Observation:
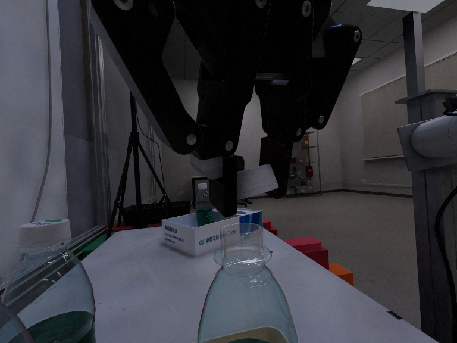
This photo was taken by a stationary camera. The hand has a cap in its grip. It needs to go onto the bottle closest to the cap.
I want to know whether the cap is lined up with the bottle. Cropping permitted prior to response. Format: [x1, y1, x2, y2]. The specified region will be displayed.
[210, 130, 320, 240]
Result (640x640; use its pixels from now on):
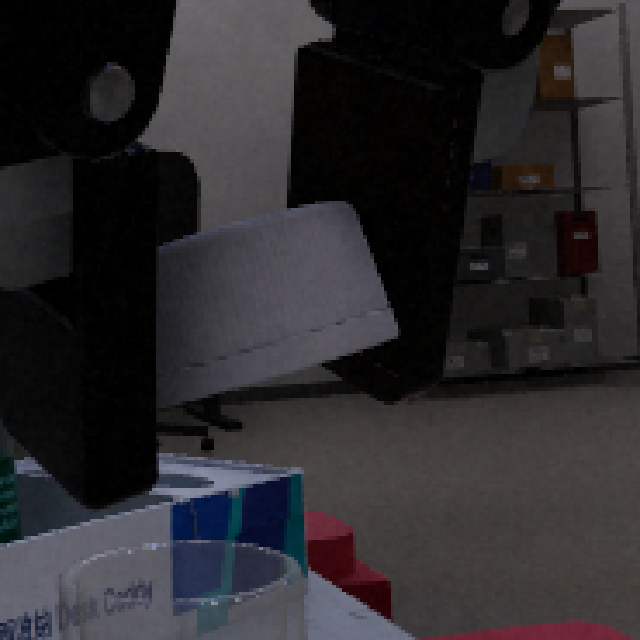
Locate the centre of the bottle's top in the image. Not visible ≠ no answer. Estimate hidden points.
(179, 568)
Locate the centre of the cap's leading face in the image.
(251, 378)
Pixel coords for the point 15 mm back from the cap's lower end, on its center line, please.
(211, 245)
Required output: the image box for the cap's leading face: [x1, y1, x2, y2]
[106, 335, 399, 421]
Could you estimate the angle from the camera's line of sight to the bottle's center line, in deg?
75°
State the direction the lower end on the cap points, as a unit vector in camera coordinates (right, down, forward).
[0.28, 0.95, -0.10]
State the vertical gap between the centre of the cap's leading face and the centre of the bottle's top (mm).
18.8 mm
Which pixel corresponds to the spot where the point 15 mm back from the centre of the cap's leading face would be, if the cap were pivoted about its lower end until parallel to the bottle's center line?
(243, 239)
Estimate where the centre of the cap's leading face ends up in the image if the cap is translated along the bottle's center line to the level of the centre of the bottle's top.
(261, 552)
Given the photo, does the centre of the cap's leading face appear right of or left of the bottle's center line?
right
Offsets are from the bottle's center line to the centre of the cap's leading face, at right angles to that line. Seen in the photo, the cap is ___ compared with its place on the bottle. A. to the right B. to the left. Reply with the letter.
A
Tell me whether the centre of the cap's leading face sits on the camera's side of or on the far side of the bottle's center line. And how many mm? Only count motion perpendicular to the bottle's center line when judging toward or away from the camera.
far side, 5.6 mm
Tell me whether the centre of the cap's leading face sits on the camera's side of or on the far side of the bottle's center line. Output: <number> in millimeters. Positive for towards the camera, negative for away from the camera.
-5.6
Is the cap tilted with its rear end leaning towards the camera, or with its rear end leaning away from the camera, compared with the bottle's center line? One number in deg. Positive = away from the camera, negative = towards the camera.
5
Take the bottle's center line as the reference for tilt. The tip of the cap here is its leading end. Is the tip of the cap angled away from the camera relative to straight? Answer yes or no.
no
